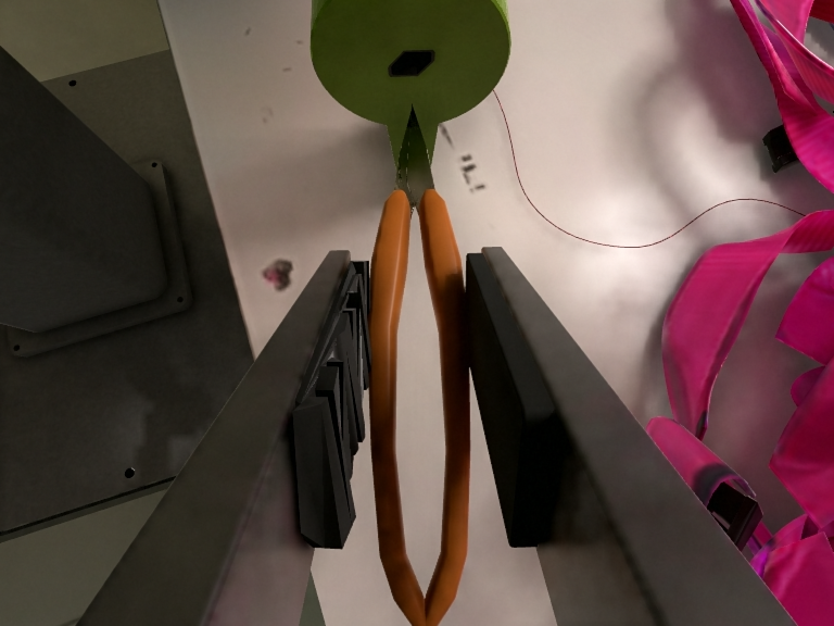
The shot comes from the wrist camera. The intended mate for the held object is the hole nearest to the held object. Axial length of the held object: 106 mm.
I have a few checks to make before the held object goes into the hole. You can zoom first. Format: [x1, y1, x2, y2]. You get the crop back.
[290, 10, 540, 260]
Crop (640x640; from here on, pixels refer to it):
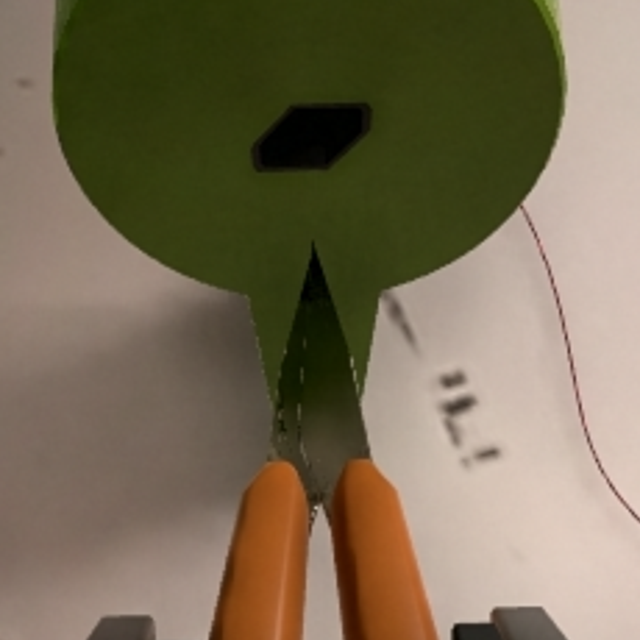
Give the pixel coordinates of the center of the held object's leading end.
[312, 248]
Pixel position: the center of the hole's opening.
[310, 138]
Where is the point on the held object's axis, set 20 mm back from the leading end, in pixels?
[317, 421]
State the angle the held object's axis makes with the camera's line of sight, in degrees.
44
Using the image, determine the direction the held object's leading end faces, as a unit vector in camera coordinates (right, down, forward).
[-0.03, -0.93, 0.37]
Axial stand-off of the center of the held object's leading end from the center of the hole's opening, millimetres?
4.8 mm
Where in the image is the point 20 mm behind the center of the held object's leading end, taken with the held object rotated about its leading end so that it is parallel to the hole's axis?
[319, 437]
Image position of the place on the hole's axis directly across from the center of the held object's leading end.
[312, 183]
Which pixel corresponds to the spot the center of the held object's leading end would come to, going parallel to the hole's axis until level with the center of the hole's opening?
[311, 205]
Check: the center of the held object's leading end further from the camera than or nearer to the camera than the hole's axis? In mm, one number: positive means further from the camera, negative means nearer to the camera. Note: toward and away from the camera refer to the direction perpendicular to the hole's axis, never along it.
8.1
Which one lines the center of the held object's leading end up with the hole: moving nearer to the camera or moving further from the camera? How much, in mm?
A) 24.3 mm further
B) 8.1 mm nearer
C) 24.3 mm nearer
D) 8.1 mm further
B
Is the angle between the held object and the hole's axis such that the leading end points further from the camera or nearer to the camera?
Further
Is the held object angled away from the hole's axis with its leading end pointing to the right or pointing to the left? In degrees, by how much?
0 degrees
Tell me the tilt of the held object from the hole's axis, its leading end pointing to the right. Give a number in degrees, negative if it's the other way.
0
